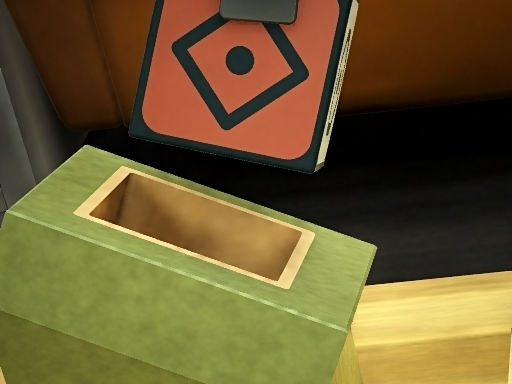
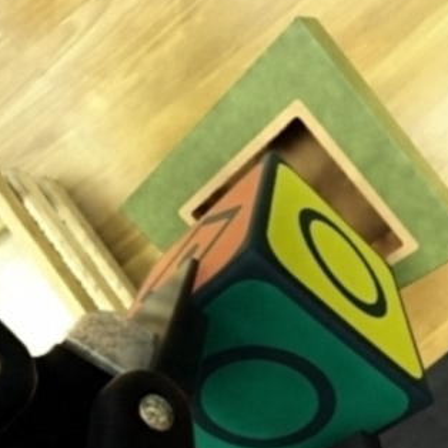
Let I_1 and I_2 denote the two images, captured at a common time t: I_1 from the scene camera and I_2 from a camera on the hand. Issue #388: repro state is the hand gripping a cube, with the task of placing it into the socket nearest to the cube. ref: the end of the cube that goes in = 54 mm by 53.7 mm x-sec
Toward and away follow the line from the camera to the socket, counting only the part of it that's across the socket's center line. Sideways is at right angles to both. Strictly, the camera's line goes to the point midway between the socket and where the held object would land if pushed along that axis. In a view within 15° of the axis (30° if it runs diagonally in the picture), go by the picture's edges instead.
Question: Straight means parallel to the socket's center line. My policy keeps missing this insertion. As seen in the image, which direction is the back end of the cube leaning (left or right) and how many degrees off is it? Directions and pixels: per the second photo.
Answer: Right, 12.8 degrees
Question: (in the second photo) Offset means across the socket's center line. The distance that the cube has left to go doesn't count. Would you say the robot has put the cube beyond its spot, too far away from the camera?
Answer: Yes
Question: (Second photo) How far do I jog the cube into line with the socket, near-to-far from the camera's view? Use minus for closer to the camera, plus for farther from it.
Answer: -2.1 mm
